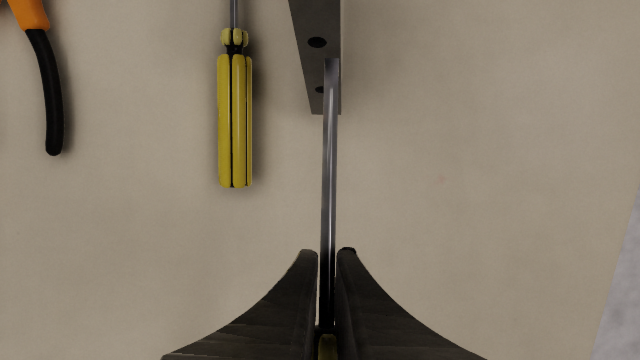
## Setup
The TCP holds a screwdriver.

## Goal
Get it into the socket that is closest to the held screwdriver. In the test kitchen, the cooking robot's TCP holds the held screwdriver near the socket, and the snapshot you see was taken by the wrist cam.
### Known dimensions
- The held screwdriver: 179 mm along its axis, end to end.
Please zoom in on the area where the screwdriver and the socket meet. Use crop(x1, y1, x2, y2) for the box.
crop(260, 30, 390, 160)
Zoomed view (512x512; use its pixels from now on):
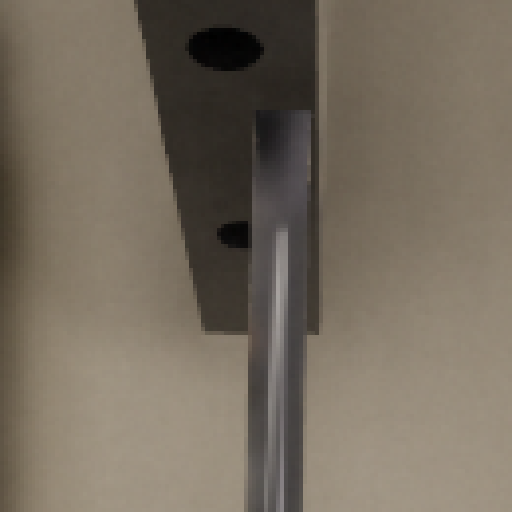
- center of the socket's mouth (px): [224, 49]
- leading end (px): [282, 113]
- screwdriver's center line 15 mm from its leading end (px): [278, 277]
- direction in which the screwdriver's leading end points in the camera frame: [0.02, -0.99, 0.10]
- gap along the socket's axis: 4.9 mm
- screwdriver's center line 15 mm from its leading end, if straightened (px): [276, 270]
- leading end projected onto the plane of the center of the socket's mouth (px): [283, 63]

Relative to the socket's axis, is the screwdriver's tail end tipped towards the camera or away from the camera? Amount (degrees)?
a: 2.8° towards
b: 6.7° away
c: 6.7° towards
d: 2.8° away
b

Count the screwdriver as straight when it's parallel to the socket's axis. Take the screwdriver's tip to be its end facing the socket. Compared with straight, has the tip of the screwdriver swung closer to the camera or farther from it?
closer

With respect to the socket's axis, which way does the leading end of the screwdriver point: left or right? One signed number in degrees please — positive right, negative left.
-0.9

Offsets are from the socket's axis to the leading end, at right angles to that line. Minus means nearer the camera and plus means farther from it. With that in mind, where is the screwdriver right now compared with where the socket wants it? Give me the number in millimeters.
+1.8 mm

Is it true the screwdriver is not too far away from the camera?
No

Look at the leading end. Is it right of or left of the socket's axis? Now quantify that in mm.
5.3 mm right

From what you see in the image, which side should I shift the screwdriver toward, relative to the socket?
The left
